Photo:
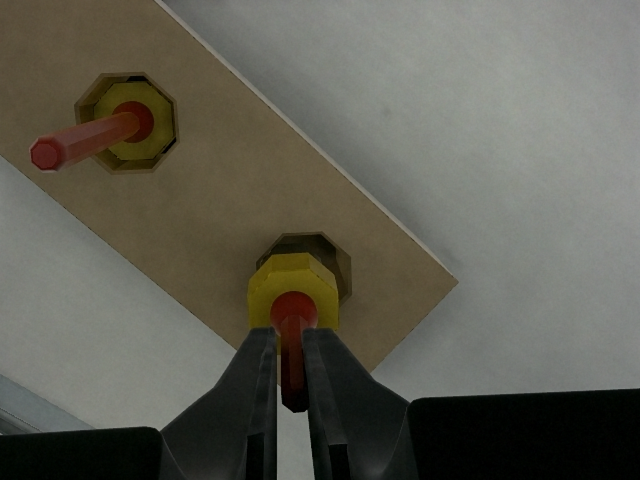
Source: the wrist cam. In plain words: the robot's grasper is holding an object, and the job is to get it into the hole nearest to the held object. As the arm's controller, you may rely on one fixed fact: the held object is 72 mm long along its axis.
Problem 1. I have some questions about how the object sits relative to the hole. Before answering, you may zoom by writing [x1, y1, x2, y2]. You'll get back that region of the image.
[180, 180, 400, 400]
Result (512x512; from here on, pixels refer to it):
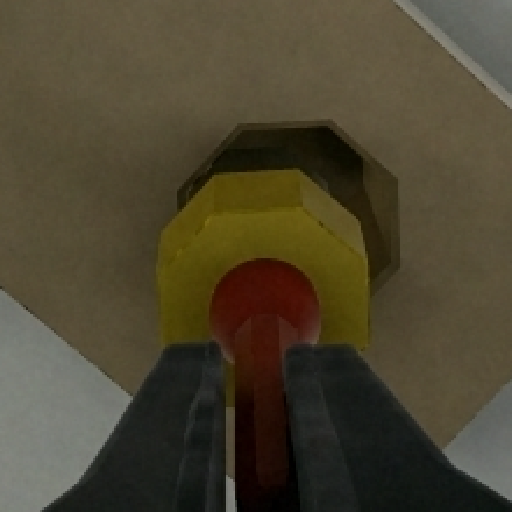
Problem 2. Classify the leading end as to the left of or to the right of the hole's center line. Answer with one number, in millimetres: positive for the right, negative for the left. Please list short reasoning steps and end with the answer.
Leading end at (259, 213), hole at (289, 229)
Gap along the axis ≈ 2.3 mm
Pushed straight in, it lands at (259, 207)
Its miss has a component of 27.2 px to the left
Scale that way ≈ 8.51 px/mm
Offset = 27.2 / 8.51 = 3.2 mm
Answer: -3.2
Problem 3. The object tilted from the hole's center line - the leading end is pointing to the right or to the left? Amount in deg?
Right, 1°
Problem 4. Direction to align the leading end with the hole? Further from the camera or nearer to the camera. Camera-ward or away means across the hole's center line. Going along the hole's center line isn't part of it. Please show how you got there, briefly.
Leading end at (259, 213), hole at (289, 229)
Gap along the axis ≈ 2.3 mm
Pushed straight in, it lands at (259, 207)
Its miss has a component of 25.6 px nearer to the camera
Scale that way ≈ 8.2 px/mm
Offset = 25.6 / 8.2 = 3.1 mm
Answer: Further
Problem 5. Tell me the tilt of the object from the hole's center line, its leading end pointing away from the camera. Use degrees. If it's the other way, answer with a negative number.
-3
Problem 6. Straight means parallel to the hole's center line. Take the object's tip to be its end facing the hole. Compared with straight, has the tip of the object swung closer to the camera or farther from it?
closer
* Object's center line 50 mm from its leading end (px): (269, 394)
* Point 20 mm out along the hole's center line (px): (298, 280)
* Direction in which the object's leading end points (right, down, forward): [-0.05, -0.28, 0.96]
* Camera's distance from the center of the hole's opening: 20.5 cm
